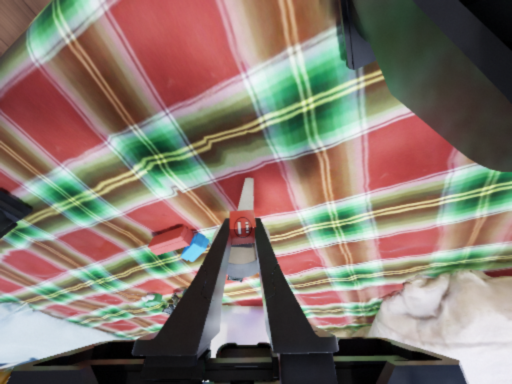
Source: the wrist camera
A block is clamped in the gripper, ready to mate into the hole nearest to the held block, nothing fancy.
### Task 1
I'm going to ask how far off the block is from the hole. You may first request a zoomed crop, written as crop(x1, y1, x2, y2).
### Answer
crop(200, 180, 300, 280)
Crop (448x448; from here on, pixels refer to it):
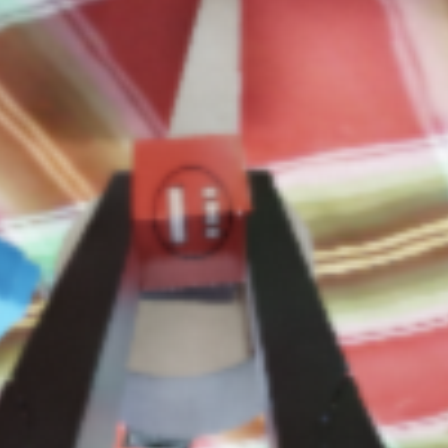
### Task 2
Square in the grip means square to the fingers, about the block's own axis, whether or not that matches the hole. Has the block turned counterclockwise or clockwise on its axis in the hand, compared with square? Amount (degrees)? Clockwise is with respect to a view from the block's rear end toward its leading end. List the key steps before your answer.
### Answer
Across its leading end, its midline runs from (140, 249) to (246, 240)
Square in the fingers, that would run from (140, 245) to (246, 244)
So it's rolled about 6° counterclockwise
Answer: Counterclockwise, 6°
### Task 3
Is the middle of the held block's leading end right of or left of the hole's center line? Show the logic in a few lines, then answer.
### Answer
Leading end at (193, 245), hole at (185, 257)
Gap along the axis ≈ 5.7 mm
Pushed straight in, it lands at (195, 266)
Its miss has a component of 9.4 px right
Scale that way ≈ 5.83 px/mm
Offset = 9.4 / 5.83 = 1.6 mm
Answer: Right
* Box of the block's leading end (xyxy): [139, 202, 251, 292]
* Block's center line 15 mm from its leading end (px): (189, 183)
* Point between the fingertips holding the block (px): (203, 175)
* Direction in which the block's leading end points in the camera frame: [0.00, 0.78, 0.62]
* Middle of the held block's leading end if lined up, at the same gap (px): (183, 236)
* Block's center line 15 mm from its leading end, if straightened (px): (188, 184)
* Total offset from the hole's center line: 2.6 mm
